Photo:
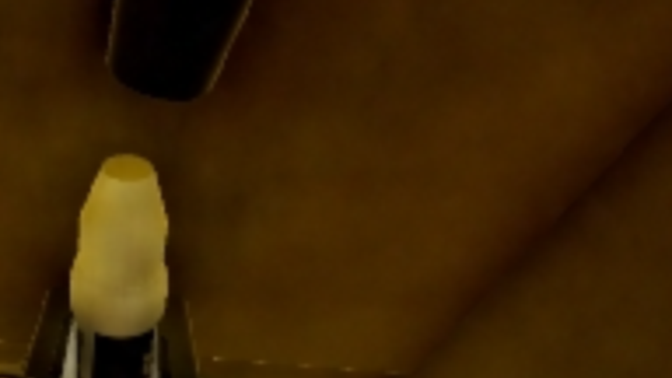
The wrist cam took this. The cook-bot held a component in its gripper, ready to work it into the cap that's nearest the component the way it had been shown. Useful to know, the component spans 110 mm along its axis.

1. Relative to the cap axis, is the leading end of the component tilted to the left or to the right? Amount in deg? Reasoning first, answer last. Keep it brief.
Leading end at (127, 167)
30 mm back along its center line: (116, 308)
If it were straight, that would be at (88, 300)
The difference has a component of 29.3 px to the right
At about 5.44 px/mm, that's 29.3 / 5.44 = 5.4 mm
Its tail end leans asin(5.4 / 30) = 10° that way, so its leading end points to the left
So: left, 10°
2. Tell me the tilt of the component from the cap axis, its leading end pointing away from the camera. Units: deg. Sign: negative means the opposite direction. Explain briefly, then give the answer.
Leading end at (127, 167)
30 mm back along its center line: (116, 308)
If it were straight, that would be at (88, 300)
The difference has a component of 1.3 px nearer to the camera
At about 3.79 px/mm, that's 1.3 / 3.79 = 0.3 mm
Its tail end leans asin(0.3 / 30) = 1° that way, so its leading end points further from the camera
So: +1
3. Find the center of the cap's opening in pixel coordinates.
(158, 72)
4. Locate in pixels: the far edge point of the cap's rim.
(164, 53)
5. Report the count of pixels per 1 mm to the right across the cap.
7.1
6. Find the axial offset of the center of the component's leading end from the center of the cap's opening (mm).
15.0 mm
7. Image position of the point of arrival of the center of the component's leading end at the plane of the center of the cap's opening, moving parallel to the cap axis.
(154, 78)
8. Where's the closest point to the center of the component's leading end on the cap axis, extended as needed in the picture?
(132, 160)
